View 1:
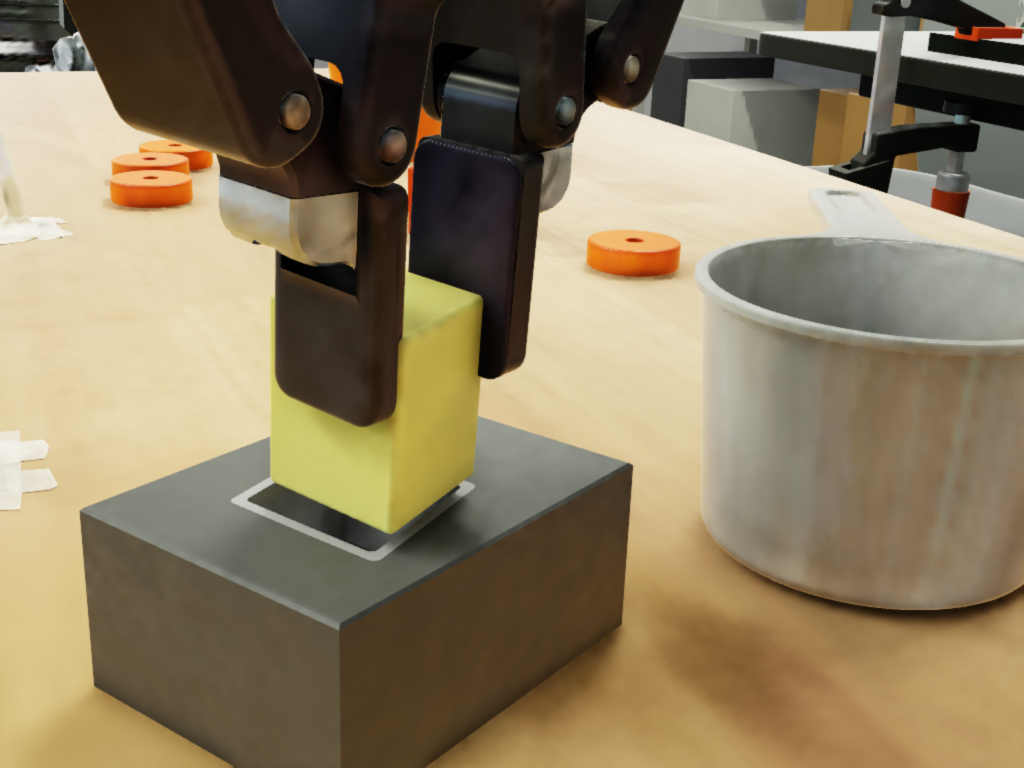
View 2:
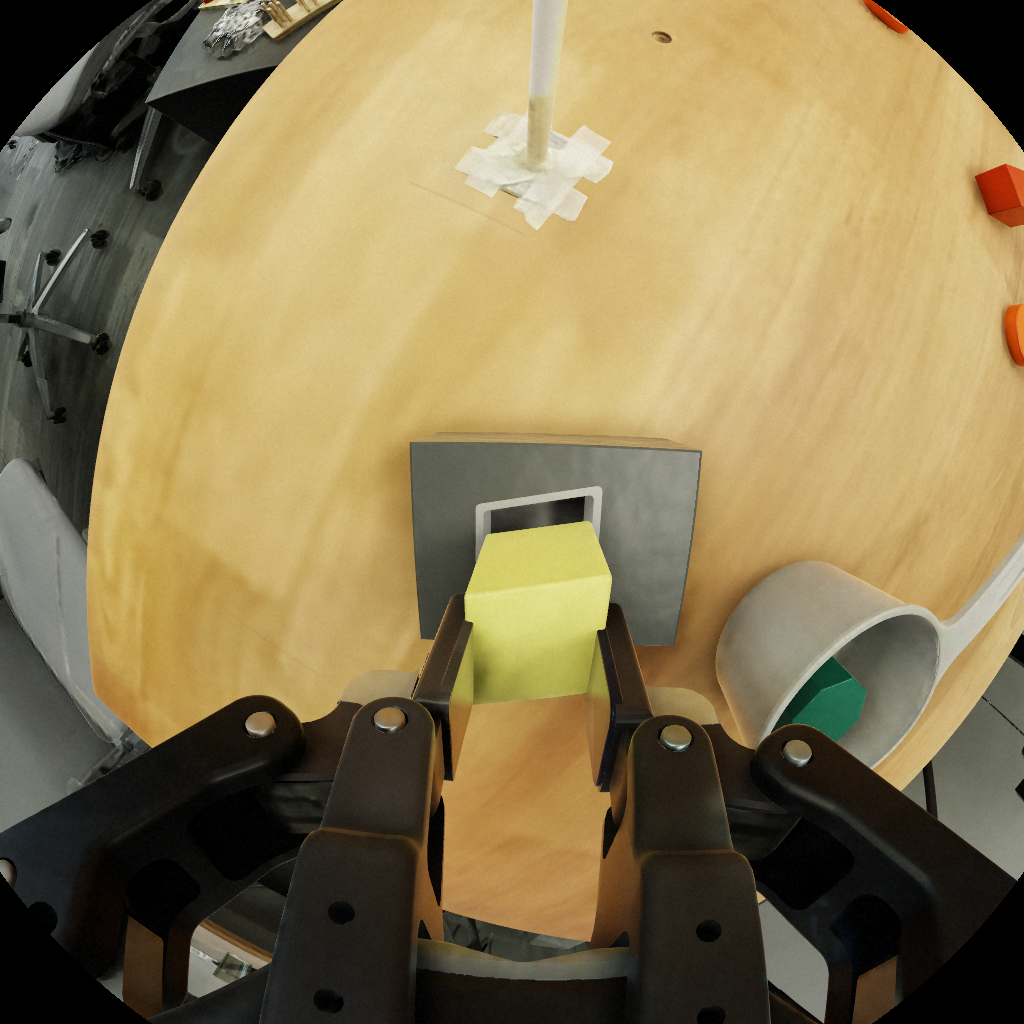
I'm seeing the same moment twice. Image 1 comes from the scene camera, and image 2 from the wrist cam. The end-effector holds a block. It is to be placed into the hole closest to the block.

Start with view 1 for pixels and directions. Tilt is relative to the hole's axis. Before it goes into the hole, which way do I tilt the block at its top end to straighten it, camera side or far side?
Far side
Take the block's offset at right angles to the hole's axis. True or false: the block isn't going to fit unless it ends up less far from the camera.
False
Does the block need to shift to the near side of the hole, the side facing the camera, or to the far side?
far
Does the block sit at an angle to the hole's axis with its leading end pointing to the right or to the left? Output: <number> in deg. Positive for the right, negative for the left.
-2
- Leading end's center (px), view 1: [373, 478]
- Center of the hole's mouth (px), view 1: [355, 493]
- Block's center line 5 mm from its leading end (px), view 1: [374, 452]
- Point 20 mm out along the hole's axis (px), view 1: [355, 386]
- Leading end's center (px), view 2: [536, 575]
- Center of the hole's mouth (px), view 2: [536, 555]
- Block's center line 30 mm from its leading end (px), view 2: [535, 637]
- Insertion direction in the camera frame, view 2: [0.06, -0.26, 0.97]
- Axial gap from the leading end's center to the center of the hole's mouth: 3.9 mm
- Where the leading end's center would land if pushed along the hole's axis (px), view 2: [536, 569]
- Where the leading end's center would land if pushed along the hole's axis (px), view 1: [373, 499]
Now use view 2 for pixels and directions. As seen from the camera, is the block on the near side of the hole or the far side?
far
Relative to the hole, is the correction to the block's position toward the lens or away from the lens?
Toward the lens
